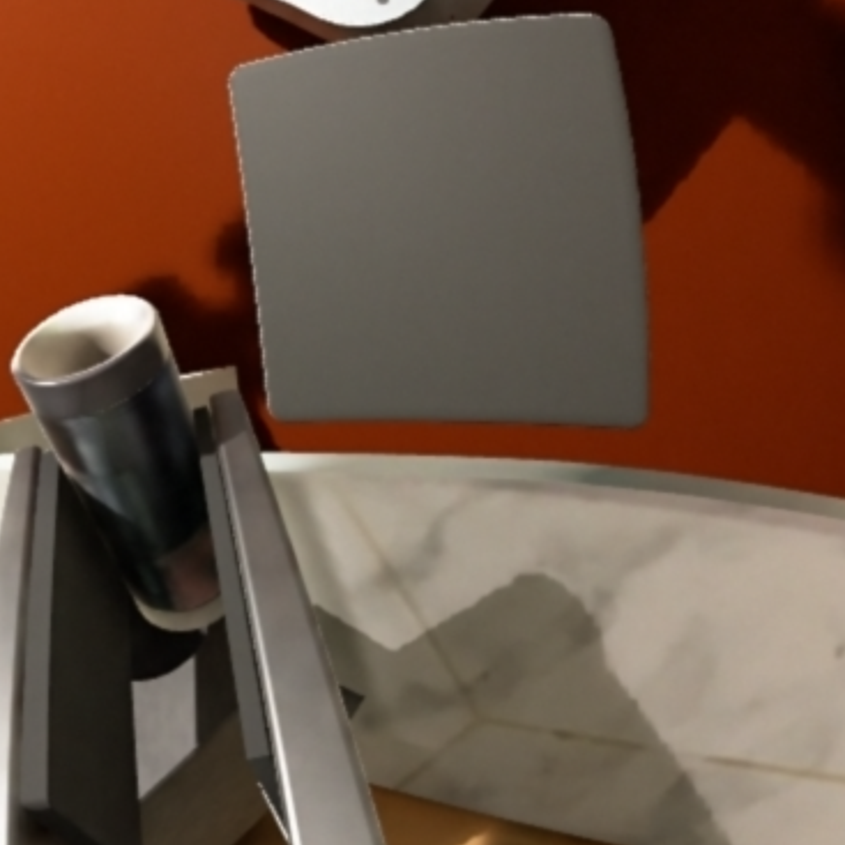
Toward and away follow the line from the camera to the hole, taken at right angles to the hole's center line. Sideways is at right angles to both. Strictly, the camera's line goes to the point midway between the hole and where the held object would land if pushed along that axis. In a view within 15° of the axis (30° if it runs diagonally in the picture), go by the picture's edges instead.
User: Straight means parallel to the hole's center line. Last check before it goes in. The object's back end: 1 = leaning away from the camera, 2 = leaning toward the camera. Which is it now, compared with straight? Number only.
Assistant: 2

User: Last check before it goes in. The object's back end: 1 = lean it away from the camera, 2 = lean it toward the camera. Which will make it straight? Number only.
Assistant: 1

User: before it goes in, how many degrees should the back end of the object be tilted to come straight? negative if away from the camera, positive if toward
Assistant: -2°

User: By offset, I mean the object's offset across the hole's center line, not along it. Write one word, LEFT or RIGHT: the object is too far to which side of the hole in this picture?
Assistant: RIGHT

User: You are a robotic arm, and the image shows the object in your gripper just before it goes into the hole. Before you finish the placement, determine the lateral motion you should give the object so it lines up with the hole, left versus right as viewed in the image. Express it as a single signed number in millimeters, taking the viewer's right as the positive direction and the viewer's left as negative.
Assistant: -10 mm
